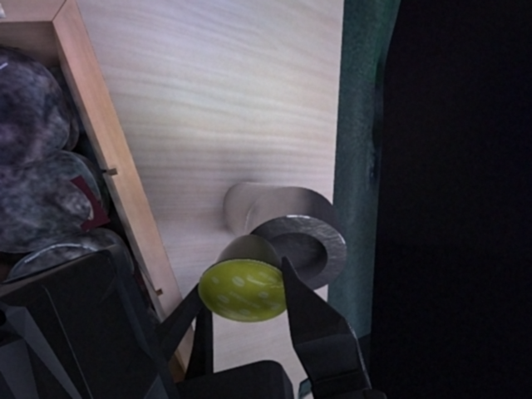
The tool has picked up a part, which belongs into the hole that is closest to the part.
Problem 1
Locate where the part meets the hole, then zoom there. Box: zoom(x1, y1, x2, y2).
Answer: zoom(130, 120, 390, 380)
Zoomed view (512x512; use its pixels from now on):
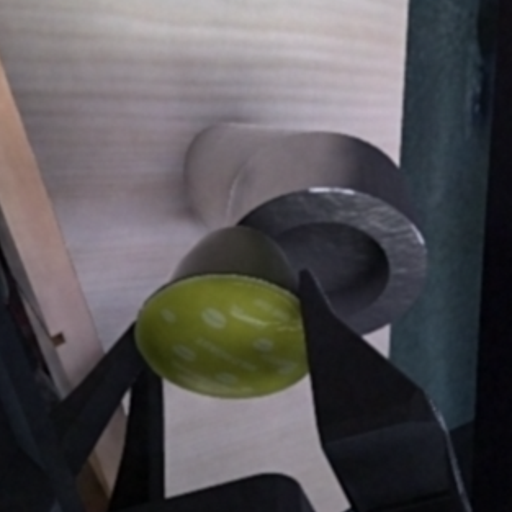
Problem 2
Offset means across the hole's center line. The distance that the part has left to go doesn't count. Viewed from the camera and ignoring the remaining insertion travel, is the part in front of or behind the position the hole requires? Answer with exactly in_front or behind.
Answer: in_front
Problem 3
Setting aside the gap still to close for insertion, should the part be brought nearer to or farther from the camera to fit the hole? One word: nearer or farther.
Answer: farther
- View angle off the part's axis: 44°
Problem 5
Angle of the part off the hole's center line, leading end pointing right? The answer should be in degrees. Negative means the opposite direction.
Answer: 0
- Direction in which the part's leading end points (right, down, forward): [0.03, -0.55, 0.84]
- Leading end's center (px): x=238, y=257
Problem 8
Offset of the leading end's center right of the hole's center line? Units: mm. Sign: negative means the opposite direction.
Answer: -28.8
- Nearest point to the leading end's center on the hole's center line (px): x=322, y=274
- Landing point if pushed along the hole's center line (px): x=238, y=256
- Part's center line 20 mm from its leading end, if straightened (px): x=232, y=301
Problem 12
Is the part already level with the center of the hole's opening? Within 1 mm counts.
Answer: Yes
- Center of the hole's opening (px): x=322, y=273
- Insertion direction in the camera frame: [0.04, -0.53, 0.84]
